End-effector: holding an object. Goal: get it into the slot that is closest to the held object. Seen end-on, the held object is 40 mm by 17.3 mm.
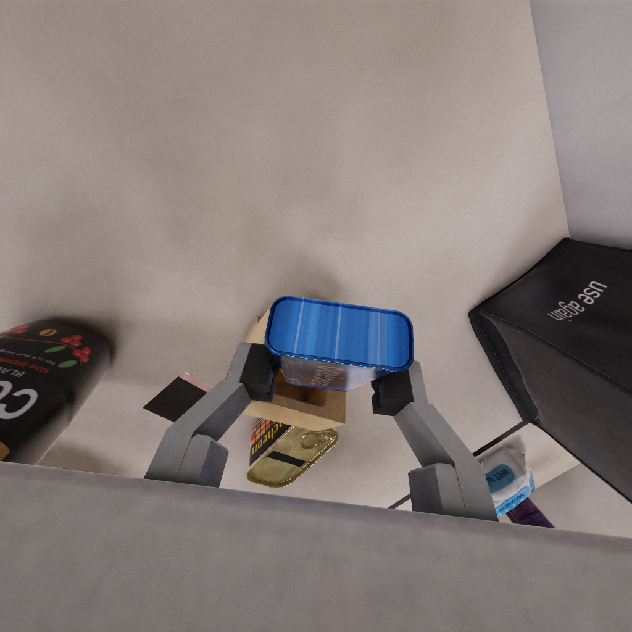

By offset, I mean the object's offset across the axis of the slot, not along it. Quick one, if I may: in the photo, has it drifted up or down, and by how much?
Up, 1.6 mm
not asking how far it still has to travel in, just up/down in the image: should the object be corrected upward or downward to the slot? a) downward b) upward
a
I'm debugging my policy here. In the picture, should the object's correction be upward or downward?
Downward
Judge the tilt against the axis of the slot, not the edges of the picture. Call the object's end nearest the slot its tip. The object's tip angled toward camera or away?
away
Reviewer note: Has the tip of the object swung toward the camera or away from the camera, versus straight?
The tip has swung 31° away from the camera.
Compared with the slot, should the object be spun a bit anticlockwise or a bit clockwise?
clockwise
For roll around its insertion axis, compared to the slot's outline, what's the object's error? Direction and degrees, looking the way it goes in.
Counterclockwise 3°
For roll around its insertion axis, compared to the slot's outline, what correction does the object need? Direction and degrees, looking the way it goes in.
Clockwise 3°
